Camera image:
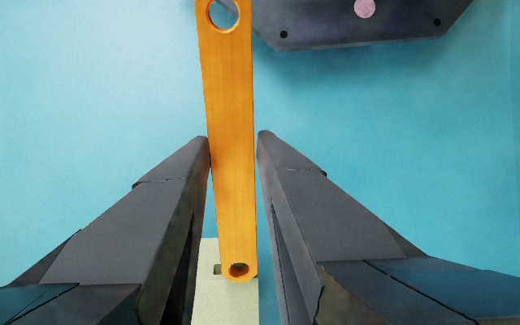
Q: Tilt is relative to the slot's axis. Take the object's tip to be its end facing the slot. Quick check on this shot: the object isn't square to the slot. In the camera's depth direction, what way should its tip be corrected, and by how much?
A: Toward the camera, 7°
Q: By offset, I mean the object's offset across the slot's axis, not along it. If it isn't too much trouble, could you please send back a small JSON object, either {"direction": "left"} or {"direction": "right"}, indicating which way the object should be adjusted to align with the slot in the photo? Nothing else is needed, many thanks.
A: {"direction": "left"}
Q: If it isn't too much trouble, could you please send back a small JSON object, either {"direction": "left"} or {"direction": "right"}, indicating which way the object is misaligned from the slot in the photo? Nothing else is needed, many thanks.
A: {"direction": "right"}
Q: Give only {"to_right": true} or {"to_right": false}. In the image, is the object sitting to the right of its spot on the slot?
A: {"to_right": true}
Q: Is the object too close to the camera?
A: Yes.
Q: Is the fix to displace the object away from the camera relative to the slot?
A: Yes
